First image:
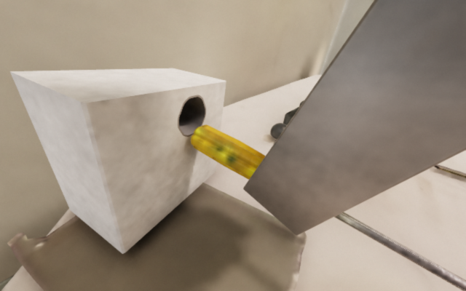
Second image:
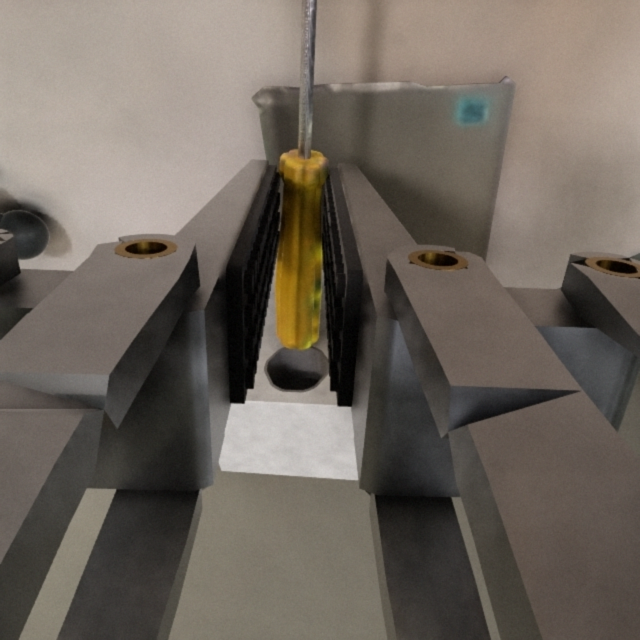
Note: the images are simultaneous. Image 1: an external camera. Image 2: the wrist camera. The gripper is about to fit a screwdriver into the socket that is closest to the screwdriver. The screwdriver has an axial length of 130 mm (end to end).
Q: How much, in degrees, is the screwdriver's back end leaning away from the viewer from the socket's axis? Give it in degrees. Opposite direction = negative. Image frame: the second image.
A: 2

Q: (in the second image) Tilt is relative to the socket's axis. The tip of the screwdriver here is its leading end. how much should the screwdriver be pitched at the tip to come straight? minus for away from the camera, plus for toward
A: -2°

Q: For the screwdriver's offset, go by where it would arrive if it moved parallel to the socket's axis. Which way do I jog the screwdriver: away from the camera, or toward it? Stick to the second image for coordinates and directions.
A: toward

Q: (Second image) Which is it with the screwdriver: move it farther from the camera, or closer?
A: Move it closer to the camera, 9 mm.

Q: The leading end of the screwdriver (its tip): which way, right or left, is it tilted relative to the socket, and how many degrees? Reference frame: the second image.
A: Left, 7°

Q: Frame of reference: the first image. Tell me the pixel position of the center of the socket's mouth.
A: [193, 117]

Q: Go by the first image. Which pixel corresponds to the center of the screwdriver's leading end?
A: [198, 135]

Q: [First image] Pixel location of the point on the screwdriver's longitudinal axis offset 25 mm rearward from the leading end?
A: [242, 160]

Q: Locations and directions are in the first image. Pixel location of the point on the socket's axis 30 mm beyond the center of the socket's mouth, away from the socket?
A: [255, 138]

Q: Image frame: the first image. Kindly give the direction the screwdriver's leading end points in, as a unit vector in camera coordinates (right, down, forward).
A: [-0.81, -0.43, 0.40]

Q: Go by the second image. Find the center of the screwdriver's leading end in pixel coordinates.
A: [297, 339]

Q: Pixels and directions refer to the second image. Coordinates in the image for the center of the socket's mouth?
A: [297, 366]

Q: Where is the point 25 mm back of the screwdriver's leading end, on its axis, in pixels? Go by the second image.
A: [299, 271]

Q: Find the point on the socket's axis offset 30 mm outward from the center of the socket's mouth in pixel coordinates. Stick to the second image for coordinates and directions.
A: [285, 288]

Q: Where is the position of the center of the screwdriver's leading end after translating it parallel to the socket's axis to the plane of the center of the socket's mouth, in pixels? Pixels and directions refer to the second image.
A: [298, 345]

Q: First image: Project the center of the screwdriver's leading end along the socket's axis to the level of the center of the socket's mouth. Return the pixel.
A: [193, 133]
